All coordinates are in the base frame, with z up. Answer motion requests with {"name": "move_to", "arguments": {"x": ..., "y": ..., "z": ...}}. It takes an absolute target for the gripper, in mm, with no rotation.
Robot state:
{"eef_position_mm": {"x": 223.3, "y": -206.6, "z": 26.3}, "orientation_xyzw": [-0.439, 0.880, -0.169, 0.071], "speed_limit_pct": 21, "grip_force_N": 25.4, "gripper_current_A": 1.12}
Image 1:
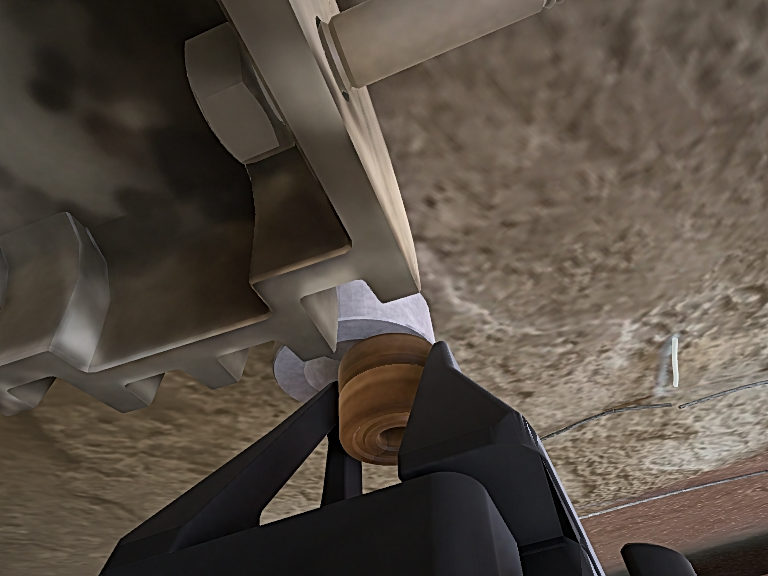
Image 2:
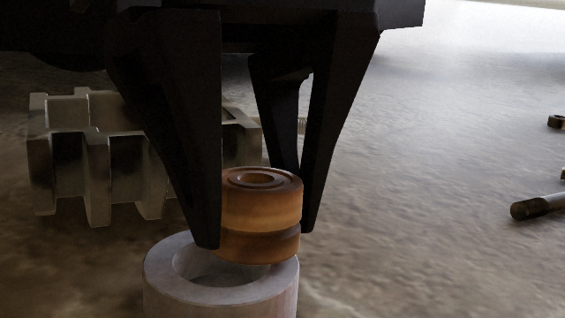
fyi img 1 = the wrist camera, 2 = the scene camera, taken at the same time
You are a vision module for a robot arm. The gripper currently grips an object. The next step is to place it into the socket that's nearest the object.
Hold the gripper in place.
{"name": "move_to", "arguments": {"x": 223.3, "y": -206.6, "z": 26.3}}
